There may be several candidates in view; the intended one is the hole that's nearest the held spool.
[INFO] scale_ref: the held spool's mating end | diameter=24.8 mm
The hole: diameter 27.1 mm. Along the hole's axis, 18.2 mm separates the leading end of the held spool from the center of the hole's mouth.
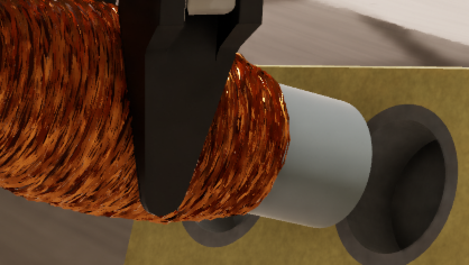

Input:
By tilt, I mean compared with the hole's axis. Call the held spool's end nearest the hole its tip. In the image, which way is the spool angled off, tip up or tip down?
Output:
Tip up
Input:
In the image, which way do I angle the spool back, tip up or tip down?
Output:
Tip down
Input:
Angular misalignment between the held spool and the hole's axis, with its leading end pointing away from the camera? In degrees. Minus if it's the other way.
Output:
-1
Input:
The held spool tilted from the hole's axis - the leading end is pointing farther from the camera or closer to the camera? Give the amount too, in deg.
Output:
1° closer
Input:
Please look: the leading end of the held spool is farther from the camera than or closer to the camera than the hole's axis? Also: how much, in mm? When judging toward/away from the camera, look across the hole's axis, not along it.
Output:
0.6 mm farther
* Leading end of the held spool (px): (326, 163)
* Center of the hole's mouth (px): (393, 186)
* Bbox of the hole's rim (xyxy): [344, 119, 445, 253]
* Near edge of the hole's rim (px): (440, 202)
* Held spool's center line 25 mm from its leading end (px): (227, 139)
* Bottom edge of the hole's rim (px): (372, 251)
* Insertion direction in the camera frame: [0.74, 0.31, 0.59]
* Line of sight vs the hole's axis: 46°
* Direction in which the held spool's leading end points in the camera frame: [0.77, 0.25, 0.58]
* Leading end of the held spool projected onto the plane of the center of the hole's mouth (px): (391, 185)
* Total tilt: 4°
